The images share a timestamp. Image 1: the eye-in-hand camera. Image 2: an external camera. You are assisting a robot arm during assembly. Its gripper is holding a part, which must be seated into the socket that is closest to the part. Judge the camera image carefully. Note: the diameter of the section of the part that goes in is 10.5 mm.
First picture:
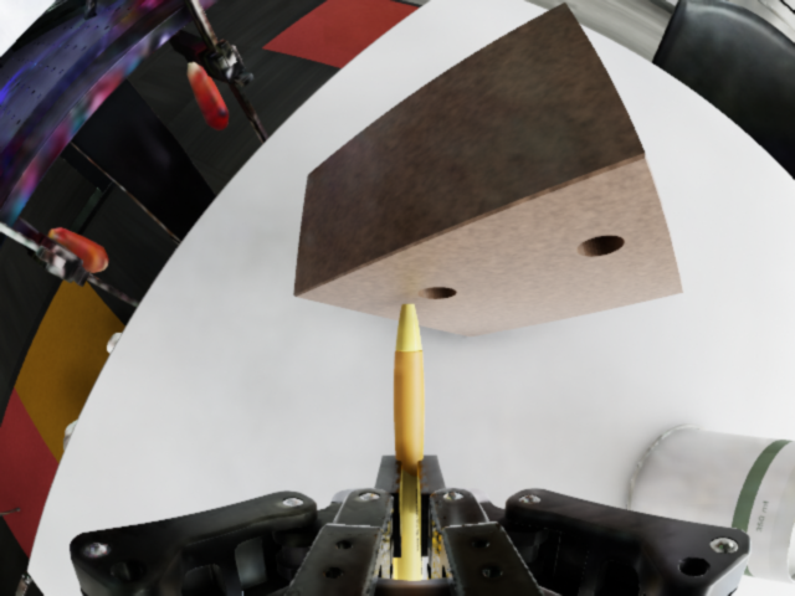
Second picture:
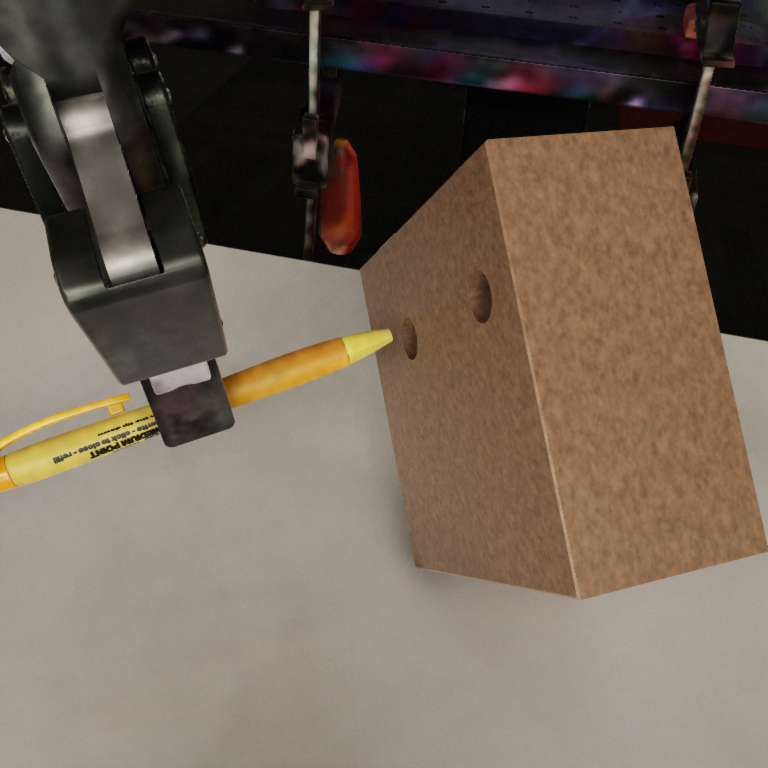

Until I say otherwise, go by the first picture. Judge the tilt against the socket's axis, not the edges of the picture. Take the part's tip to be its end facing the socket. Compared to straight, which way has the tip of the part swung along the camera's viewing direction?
Toward the camera
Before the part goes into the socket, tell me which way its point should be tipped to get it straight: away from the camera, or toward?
Away
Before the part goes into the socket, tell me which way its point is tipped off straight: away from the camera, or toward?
Toward
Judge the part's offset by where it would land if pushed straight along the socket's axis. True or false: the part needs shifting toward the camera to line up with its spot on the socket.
True
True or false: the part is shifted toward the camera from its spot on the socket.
False
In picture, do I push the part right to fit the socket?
Yes
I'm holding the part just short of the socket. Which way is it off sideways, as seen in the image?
Left.
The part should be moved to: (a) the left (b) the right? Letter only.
b
